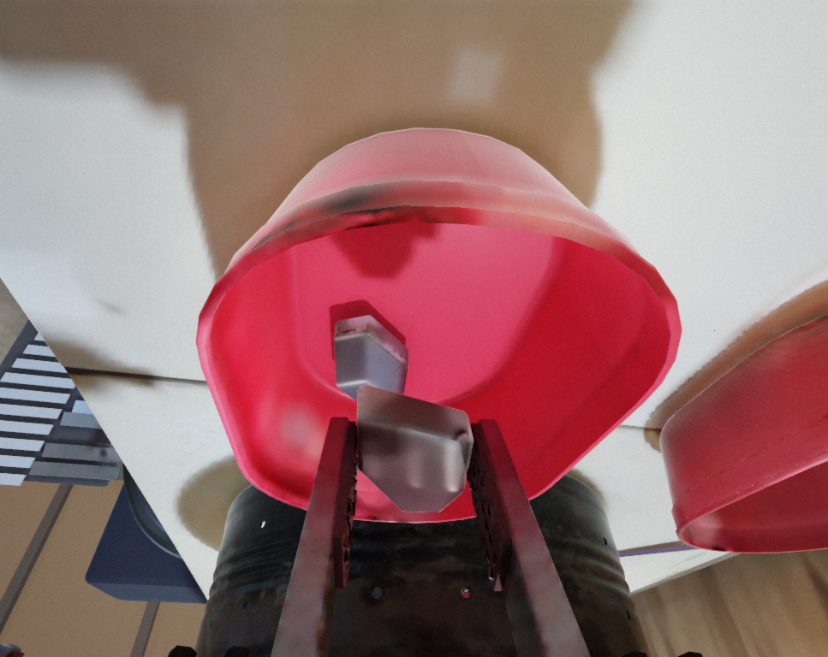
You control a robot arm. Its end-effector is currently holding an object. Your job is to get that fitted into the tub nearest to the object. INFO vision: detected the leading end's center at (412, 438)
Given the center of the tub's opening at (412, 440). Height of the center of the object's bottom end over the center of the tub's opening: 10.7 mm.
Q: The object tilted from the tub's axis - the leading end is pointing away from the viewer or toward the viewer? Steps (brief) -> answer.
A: If it were straight, the object would be seen about 64° from end-on
It's seen about 53° from end-on
Its rear end leans 64 - 53 = 11° toward the viewer, so its leading end points away from the viewer
Answer: Away
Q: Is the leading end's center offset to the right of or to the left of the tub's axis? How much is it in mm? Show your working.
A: Leading end at (412, 438), tub at (412, 440)
Gap along the axis ≈ 10.7 mm
Pushed straight in, it lands at (411, 408)
Its miss has a component of 0.3 px to the left
Scale that way ≈ 2.9 px/mm
Offset = 0.3 / 2.9 = 0.1 mm
Answer: 0.1 mm left
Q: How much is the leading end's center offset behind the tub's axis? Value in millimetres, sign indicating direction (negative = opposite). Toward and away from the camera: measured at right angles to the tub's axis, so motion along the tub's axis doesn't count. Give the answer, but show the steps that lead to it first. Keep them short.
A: Leading end at (412, 438), tub at (412, 440)
Gap along the axis ≈ 10.7 mm
Pushed straight in, it lands at (411, 408)
Its miss has a component of 31.8 px toward the viewer
Scale that way ≈ 1.39 px/mm
Offset = 31.8 / 1.39 = 22.9 mm
Answer: -22.9
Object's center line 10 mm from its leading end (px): (412, 466)
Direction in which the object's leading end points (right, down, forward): [0.02, -0.62, 0.78]
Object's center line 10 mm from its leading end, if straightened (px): (412, 470)
